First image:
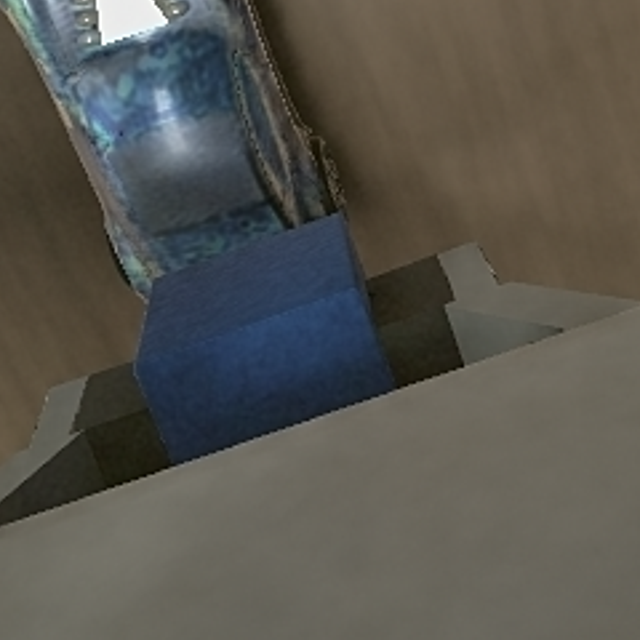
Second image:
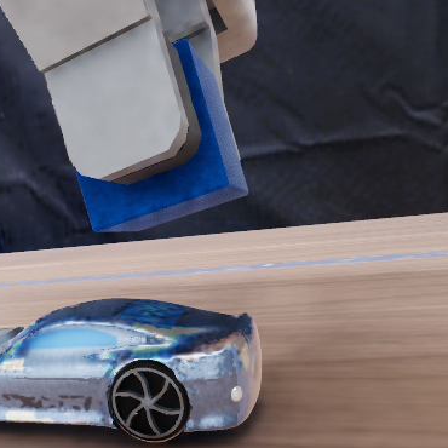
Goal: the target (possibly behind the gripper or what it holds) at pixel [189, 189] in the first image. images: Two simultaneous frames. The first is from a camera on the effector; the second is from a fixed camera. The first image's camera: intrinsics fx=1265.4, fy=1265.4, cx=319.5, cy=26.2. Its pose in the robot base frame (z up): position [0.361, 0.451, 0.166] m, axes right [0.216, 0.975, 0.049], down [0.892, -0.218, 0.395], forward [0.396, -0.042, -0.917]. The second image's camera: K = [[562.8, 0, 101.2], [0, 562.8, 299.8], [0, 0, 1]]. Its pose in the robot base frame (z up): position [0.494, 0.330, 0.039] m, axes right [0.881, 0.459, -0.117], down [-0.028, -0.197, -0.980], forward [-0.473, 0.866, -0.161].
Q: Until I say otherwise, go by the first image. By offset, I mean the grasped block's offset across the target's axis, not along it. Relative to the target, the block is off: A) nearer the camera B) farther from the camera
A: B

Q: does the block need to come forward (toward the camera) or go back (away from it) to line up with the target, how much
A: forward, 11 mm
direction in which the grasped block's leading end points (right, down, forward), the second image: [0.28, 0.96, 0.01]
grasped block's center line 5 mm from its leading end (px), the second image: (168, 187)

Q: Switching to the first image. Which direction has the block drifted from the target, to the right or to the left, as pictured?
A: It has drifted to the right.

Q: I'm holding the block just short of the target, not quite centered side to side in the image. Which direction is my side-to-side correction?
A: Leftward.
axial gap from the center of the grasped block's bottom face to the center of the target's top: 1.5 cm
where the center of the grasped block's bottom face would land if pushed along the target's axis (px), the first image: (278, 263)
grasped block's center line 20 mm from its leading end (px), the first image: (284, 410)
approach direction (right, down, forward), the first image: [-0.05, -0.40, 0.92]
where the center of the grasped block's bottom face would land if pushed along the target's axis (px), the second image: (183, 292)

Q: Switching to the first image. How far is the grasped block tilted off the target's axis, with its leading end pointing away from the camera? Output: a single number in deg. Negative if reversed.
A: 13
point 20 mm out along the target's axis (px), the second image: (86, 198)
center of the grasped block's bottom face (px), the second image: (176, 212)
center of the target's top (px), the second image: (99, 303)
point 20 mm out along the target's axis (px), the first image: (182, 277)

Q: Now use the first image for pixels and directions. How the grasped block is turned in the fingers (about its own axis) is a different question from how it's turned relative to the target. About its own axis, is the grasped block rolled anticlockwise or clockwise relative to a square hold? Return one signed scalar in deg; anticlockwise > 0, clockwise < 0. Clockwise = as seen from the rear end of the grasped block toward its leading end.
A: 1
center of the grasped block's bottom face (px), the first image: (280, 333)

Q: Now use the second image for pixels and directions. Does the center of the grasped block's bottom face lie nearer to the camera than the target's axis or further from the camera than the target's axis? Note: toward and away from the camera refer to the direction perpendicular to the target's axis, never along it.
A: further

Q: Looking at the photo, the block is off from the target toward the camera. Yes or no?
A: No
